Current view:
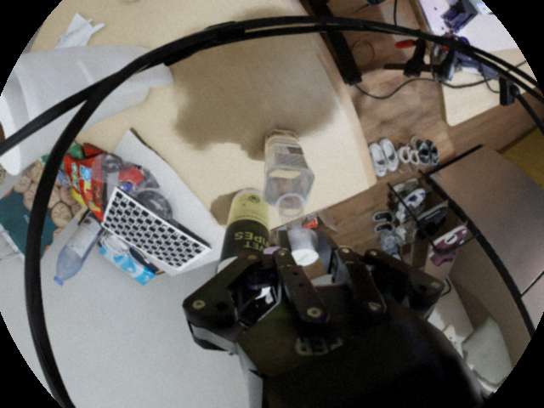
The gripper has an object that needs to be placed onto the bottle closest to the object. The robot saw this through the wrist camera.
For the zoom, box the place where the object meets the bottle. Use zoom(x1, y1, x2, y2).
zoom(240, 170, 340, 270)
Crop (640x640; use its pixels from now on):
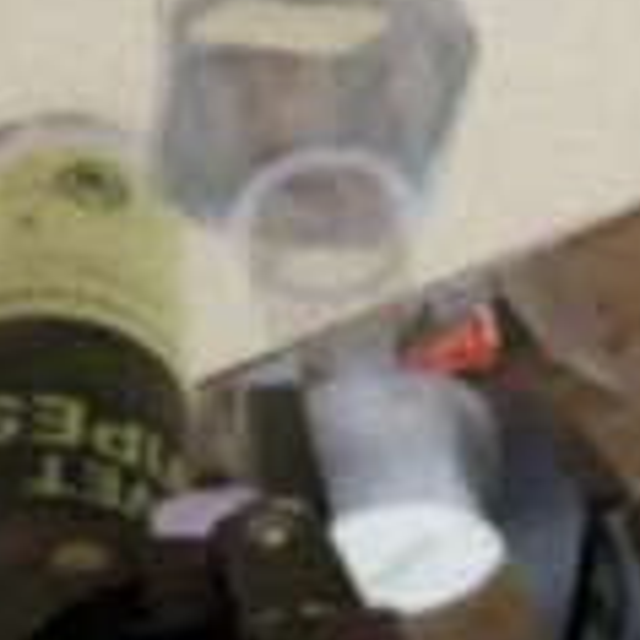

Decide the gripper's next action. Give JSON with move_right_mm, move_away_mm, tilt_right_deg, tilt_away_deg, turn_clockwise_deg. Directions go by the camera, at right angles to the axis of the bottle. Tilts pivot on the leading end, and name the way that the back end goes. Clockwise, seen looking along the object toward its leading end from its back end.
{"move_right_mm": -3.2, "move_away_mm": -3.3, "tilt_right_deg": 0, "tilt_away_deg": -7, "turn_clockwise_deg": 0}
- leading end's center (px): (377, 437)
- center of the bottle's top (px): (337, 306)
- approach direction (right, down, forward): [-0.01, -0.60, 0.80]
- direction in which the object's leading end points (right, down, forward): [-0.04, -0.69, 0.72]
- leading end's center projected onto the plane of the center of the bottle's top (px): (359, 319)
